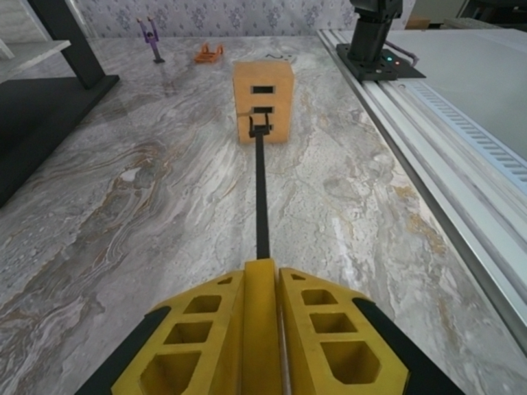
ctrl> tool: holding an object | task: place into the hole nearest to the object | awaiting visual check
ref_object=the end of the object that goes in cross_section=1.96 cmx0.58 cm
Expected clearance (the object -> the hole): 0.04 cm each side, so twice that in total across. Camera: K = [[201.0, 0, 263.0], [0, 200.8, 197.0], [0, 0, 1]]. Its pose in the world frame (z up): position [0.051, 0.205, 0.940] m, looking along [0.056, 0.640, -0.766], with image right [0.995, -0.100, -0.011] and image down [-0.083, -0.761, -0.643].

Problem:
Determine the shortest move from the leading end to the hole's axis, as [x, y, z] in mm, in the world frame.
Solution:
[4.7, -0.3, 1.4]

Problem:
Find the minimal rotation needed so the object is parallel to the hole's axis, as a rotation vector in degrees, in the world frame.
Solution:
[2, 0, 0]

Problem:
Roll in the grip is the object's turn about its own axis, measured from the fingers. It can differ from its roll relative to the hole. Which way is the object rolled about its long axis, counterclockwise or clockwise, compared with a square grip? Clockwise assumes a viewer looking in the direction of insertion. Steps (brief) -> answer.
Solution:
Across its leading end, its midline runs from [249, 118] to [268, 114]
Square in the fingers, that would run from [249, 116] to [268, 116]
So it's rolled about 10° counterclockwise
Answer: counterclockwise

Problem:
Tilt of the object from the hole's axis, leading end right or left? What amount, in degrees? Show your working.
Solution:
Leading end at [258, 116]
50 mm back along its center line: [259, 143]
If it were straight, that would be at [259, 145]
The difference has a component of 0.0 px left
At about 1.13 px/mm, that's 0.0 / 1.13 = 0.0 mm
Its rear end leans asin(0.0 / 50) = 0° that way
Answer: 0°

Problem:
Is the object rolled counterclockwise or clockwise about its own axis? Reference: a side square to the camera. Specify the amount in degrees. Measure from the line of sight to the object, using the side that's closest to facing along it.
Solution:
11° counterclockwise

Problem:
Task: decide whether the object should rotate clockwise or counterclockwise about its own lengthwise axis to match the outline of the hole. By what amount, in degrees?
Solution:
11° clockwise

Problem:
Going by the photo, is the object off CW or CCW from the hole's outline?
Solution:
It's off 11° CCW.

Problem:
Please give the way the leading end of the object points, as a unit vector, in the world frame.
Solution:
[0.07, 1.00, -0.03]

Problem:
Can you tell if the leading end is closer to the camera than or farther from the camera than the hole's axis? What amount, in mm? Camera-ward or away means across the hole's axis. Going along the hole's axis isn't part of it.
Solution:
1.2 mm farther

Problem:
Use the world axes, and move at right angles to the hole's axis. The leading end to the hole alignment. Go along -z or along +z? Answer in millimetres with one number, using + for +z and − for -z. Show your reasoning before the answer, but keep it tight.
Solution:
Move right ≈ 4.7 mm, along [1.00, -0.07, 0.03]
Move farther from the camera ≈ -1.2 mm, along [0.03, 0.00, -1.00]
z: 4.7 × 0.03 + -1.2 × -1.0 = 1.3 mm
Answer: 1.3

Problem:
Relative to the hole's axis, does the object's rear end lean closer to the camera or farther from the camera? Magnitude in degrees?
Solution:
2° closer

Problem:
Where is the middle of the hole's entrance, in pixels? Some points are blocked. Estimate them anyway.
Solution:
[262, 110]

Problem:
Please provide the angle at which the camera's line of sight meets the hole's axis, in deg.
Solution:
27

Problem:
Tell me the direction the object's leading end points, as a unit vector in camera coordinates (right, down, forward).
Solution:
[-0.03, -0.75, 0.67]

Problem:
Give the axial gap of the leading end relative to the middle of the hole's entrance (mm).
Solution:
11.1

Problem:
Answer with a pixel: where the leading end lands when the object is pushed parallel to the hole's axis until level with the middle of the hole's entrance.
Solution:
[258, 111]

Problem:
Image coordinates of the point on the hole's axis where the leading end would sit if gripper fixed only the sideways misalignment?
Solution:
[263, 115]
